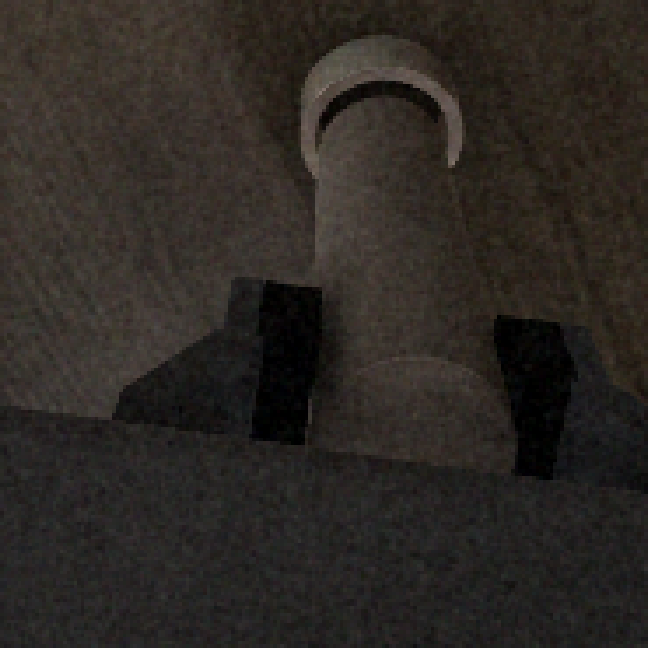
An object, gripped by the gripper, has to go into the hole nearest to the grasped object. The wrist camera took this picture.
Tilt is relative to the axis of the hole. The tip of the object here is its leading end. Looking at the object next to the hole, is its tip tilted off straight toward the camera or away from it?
Its tip is tilted off away from the camera.
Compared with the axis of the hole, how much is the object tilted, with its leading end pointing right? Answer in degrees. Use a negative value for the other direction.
0
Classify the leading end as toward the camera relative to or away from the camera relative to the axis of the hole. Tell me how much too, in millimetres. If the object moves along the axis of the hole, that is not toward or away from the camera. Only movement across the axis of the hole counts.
toward, 3.2 mm
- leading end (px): (381, 154)
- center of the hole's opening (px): (381, 137)
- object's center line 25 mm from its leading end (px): (386, 211)
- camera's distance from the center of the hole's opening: 23.9 cm
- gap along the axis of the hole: 10.4 mm
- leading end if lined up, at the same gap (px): (384, 165)
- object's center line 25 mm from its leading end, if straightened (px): (388, 231)
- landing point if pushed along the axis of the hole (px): (379, 126)
